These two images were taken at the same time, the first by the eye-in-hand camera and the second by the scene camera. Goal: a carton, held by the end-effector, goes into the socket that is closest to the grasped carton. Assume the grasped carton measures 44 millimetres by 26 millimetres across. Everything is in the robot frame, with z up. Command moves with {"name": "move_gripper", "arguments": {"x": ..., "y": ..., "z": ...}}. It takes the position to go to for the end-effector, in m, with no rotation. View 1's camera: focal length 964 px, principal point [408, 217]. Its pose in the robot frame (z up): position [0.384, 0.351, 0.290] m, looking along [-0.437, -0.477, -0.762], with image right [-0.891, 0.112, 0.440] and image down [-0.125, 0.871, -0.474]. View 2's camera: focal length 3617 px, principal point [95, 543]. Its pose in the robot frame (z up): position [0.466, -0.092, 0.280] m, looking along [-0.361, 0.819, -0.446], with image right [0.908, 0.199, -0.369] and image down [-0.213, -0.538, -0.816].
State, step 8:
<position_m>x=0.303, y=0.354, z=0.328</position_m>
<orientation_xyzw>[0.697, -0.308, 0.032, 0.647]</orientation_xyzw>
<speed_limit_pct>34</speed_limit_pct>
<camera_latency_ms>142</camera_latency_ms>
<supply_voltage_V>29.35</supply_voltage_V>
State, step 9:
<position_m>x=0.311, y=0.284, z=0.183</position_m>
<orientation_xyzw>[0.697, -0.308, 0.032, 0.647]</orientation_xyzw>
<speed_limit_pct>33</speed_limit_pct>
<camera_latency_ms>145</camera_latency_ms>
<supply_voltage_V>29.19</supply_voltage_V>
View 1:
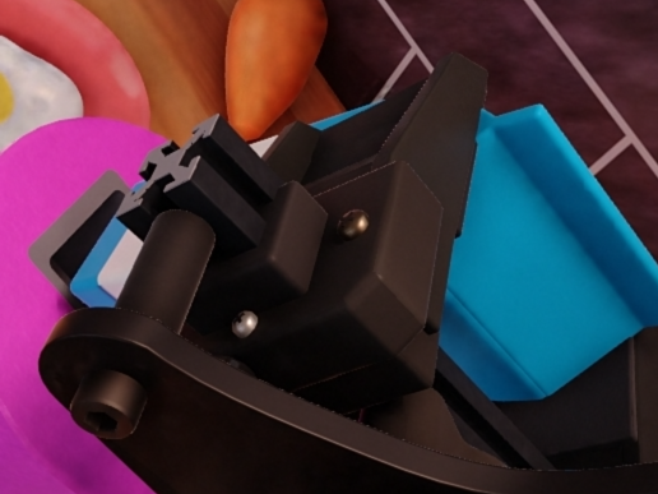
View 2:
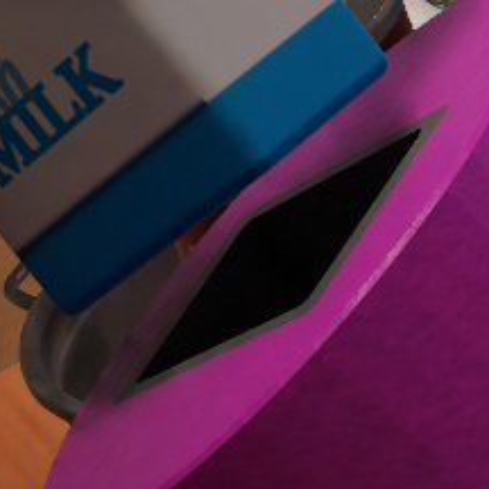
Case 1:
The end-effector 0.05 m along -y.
{"name": "move_gripper", "arguments": {"x": 0.311, "y": 0.234, "z": 0.183}}
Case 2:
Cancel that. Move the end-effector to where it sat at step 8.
{"name": "move_gripper", "arguments": {"x": 0.303, "y": 0.354, "z": 0.328}}
